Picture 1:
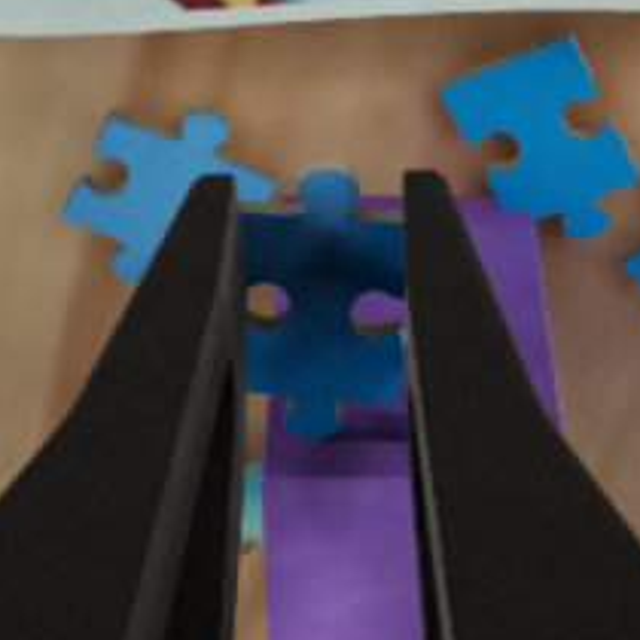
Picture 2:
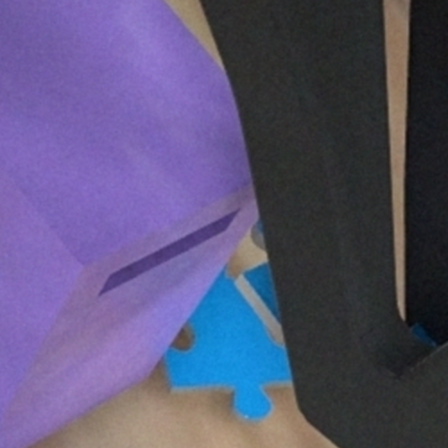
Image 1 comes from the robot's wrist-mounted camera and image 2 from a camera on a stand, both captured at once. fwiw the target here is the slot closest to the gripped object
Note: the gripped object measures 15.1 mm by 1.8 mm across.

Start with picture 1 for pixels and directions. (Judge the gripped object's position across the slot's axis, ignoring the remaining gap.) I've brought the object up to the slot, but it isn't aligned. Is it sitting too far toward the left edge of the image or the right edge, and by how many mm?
The left edge, 9.6 mm
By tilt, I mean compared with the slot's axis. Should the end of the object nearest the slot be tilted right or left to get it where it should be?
right
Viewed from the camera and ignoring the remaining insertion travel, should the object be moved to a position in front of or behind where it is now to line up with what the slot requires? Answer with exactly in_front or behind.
behind
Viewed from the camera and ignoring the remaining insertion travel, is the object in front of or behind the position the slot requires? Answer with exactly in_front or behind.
in_front
